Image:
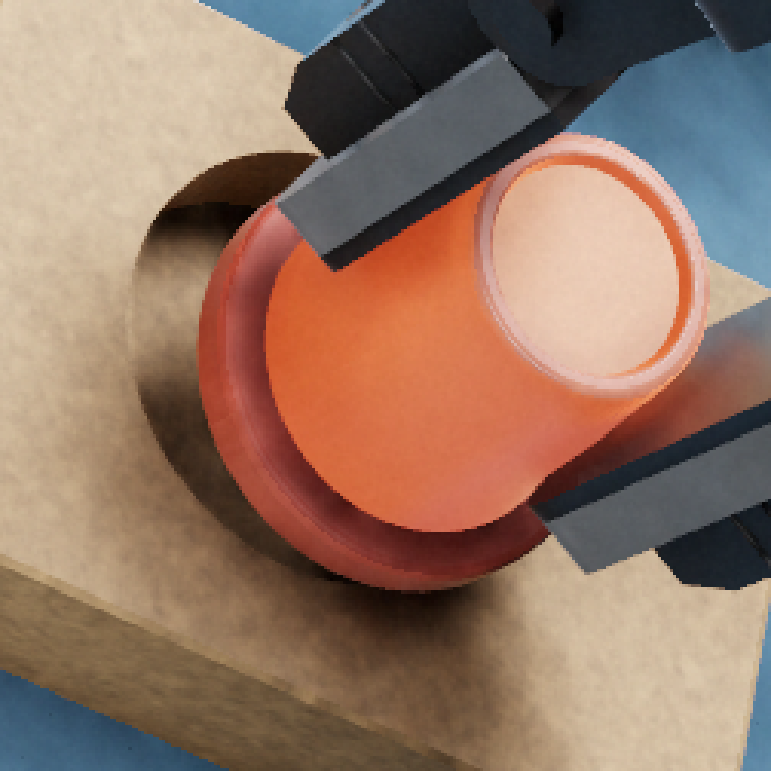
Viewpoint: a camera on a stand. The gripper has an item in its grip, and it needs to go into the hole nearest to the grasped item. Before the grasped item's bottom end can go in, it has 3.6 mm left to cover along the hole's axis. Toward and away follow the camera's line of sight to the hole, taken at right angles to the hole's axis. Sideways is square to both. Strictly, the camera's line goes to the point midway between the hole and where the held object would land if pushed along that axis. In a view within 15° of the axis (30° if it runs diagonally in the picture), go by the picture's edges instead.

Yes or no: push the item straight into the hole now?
No. Swing the item's tail end 2° toward the top of the picture and 5° to the far side, pivoting on its leading end. Move the item 3.6 mm toward the top of the picture. Then guide it straight in.
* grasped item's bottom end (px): (386, 383)
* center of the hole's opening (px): (330, 365)
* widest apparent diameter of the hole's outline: 462 px
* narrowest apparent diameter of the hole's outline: 362 px
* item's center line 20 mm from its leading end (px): (518, 308)
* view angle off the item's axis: 34°
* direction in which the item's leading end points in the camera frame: [-0.46, 0.26, 0.85]
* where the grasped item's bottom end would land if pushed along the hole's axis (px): (362, 400)
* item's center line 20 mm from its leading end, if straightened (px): (526, 289)
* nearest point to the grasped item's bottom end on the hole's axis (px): (354, 349)
